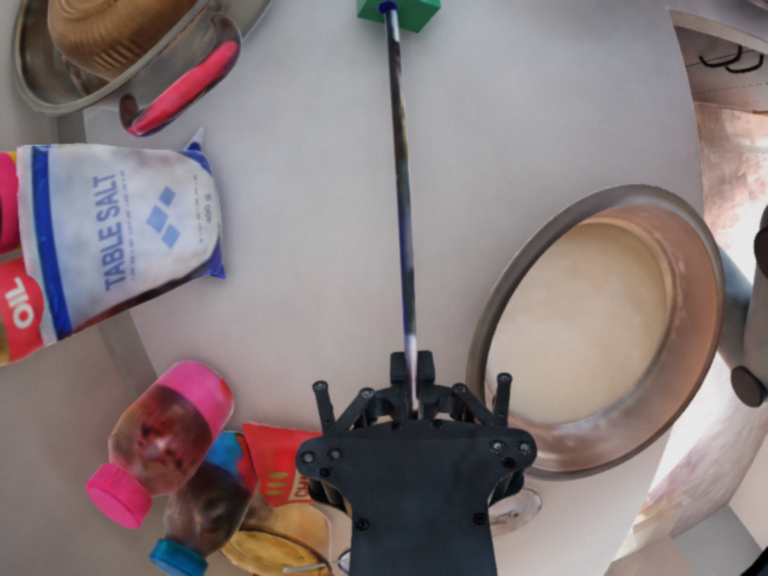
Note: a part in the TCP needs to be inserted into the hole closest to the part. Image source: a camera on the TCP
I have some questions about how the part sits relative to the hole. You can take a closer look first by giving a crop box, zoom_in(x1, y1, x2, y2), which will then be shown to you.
zoom_in(340, 0, 440, 100)
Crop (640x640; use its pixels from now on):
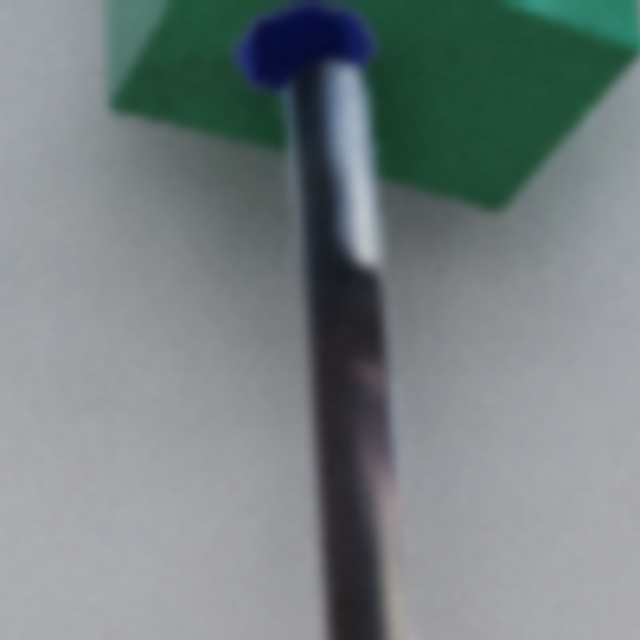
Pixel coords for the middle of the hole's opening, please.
(305,50)
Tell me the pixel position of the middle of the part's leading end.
(325,82)
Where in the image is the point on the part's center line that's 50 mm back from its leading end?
(354,450)
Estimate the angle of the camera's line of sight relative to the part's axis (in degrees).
44.3°
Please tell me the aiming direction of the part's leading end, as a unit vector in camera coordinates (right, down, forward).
[-0.04, -1.00, 0.00]
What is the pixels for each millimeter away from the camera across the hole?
6.8
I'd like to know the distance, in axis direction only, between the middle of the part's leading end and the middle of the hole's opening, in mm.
1.2 mm
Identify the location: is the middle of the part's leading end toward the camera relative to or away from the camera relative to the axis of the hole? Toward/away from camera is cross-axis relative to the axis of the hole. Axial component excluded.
Away
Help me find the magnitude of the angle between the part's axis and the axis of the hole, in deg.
1.2°
